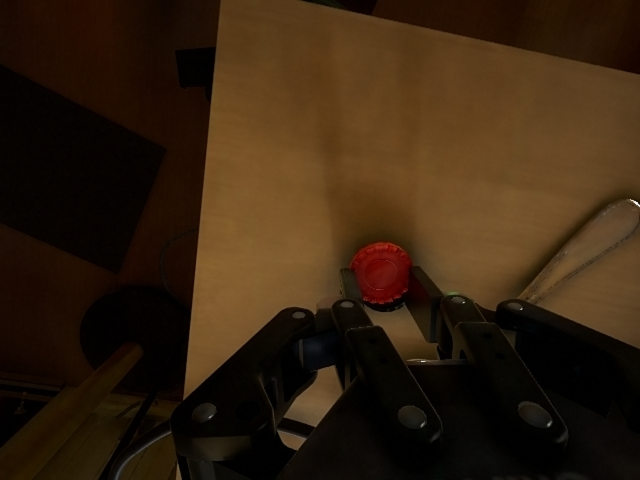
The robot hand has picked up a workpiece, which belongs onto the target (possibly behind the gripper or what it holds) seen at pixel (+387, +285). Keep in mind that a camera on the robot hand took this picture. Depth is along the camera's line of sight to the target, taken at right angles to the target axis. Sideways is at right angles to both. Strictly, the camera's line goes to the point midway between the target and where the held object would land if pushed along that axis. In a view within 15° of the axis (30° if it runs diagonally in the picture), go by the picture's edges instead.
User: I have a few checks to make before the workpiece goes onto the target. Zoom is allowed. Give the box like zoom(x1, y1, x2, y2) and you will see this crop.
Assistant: zoom(290, 180, 470, 360)
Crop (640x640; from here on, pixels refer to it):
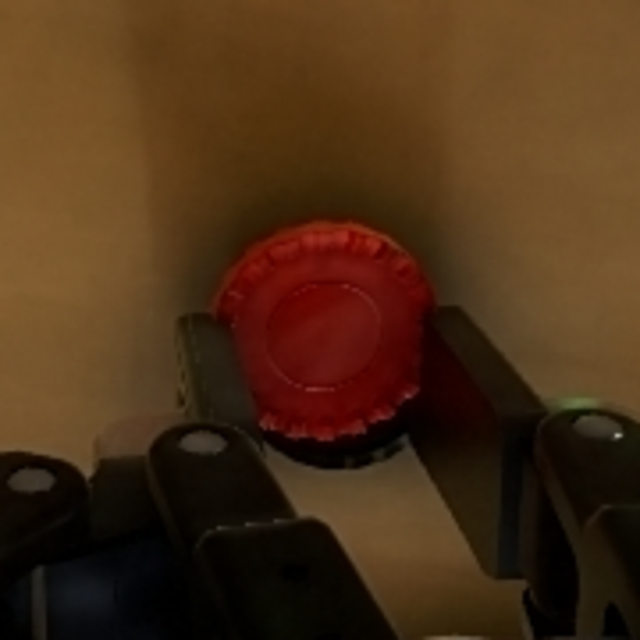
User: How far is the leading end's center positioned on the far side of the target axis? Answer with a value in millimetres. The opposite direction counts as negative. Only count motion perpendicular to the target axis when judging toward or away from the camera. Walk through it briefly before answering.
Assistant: Leading end at x=318, y=324, target at x=345, y=374
Gap along the axis ≈ 3.1 mm
Pushed straight on, it lands at x=314, y=316
Its miss has a component of 64.9 px towards the camera
Scale that way ≈ 6.34 px/mm
Offset = 64.9 / 6.34 = 10.2 mm
Answer: -10.2
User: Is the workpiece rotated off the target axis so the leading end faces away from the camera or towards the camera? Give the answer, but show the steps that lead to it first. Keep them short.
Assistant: Leading end at x=318, y=324
10 mm back along its center line: x=334, y=354
If it were straight, that would be at x=332, y=350
The difference has a component of 4.5 px away from the camera
At about 6.88 px/mm, that's 4.5 / 6.88 = 0.7 mm
Its tail end leans asin(0.7 / 10) = 4° that way, so its leading end points towards the camera
Answer: Towards
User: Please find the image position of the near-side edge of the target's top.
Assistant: x=297, y=283
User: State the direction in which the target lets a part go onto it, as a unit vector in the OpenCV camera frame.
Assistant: [-0.01, -0.26, 0.97]
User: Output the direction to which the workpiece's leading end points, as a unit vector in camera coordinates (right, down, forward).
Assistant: [-0.04, -0.32, 0.95]
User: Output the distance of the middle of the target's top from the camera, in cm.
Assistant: 17.9 cm
